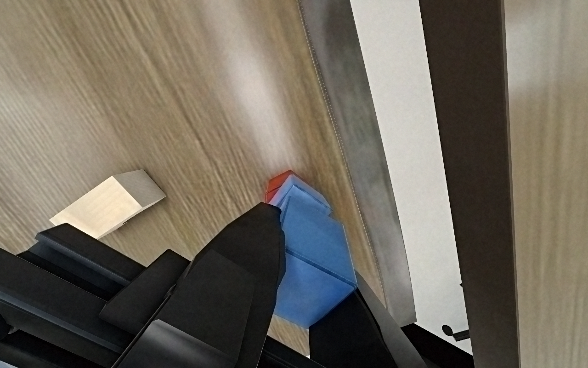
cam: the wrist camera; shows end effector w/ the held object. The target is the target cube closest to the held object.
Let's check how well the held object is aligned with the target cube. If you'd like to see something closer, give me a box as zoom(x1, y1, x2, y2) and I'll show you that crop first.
zoom(210, 150, 410, 350)
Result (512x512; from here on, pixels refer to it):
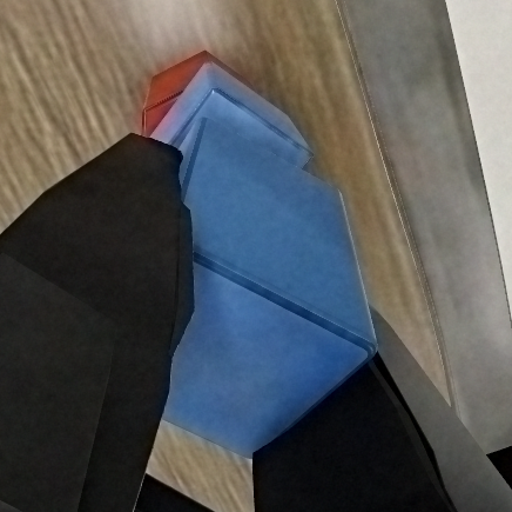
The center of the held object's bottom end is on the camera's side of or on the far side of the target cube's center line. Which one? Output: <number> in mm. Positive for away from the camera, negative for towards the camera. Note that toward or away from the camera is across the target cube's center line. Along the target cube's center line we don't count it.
+0.3
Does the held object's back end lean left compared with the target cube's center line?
Yes
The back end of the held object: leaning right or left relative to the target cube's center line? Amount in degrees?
Left, 11.9°
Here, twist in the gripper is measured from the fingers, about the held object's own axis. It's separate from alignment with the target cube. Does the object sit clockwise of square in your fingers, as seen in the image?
No
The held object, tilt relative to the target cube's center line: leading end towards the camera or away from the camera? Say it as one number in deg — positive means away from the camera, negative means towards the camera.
-7.1
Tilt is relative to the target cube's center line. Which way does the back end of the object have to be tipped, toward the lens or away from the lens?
Toward the lens
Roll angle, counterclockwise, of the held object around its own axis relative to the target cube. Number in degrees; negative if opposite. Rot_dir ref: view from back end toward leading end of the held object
+7.4
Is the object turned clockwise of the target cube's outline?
No.
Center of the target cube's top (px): (224, 173)
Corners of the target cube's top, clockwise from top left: (213, 82), (316, 156), (234, 255), (131, 192)
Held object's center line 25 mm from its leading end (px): (217, 333)
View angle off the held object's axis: 39.2°
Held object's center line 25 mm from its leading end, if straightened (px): (251, 311)
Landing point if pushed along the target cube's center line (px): (224, 175)
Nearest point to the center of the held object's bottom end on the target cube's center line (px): (232, 210)
